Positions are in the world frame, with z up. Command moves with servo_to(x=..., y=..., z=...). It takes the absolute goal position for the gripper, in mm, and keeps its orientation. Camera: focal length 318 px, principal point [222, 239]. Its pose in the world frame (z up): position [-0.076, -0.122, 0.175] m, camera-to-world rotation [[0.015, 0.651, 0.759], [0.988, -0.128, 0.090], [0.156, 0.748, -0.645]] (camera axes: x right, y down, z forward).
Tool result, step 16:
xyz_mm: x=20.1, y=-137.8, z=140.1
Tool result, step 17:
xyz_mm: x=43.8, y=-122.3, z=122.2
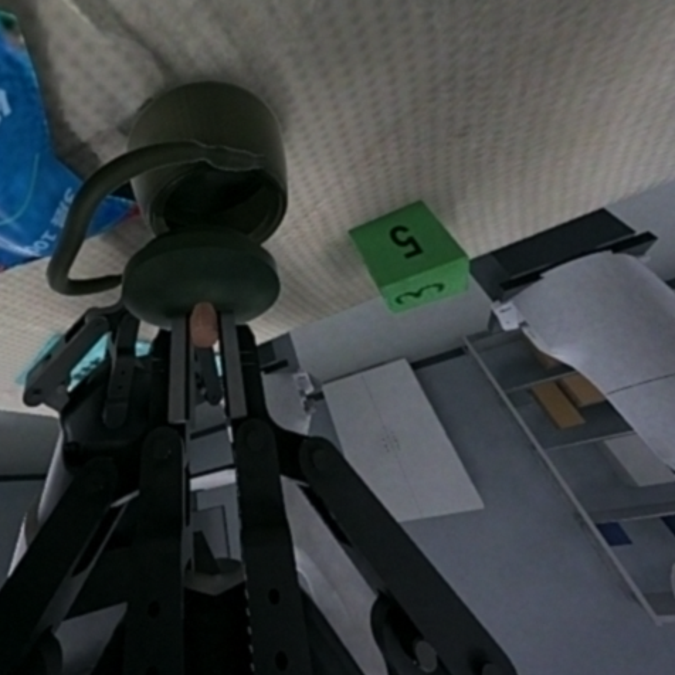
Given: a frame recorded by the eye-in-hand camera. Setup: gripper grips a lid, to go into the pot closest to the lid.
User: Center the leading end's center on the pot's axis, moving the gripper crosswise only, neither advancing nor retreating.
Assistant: servo_to(x=50.0, y=-109.2, z=122.2)
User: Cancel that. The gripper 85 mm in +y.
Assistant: servo_to(x=43.8, y=-37.3, z=122.2)
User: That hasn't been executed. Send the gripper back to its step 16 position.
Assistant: servo_to(x=20.1, y=-137.8, z=140.1)
